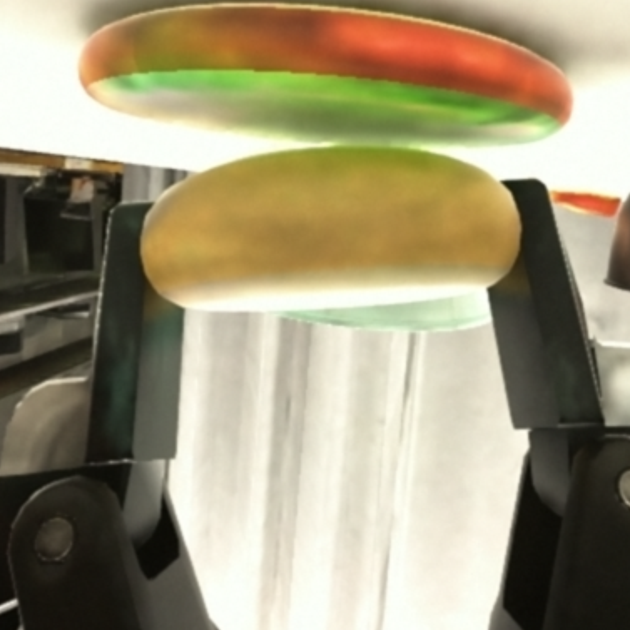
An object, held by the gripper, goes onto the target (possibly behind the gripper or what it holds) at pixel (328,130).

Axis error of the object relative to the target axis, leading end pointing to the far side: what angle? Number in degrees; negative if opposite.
+14
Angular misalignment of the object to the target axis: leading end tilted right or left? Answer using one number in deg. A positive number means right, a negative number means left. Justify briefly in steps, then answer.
Leading end at [331, 191]
10 mm back along its center line: [334, 247]
If it were straight, that would be at [327, 247]
The difference has a component of 7.5 px right
At about 5.75 px/mm, that's 7.5 / 5.75 = 1.3 mm
Its tail end leans asin(1.3 / 10) = 7° that way, so its leading end points left
Answer: -7
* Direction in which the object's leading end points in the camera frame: [-0.07, -0.97, 0.23]
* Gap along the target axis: 10.0 mm
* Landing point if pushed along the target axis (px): [335, 134]
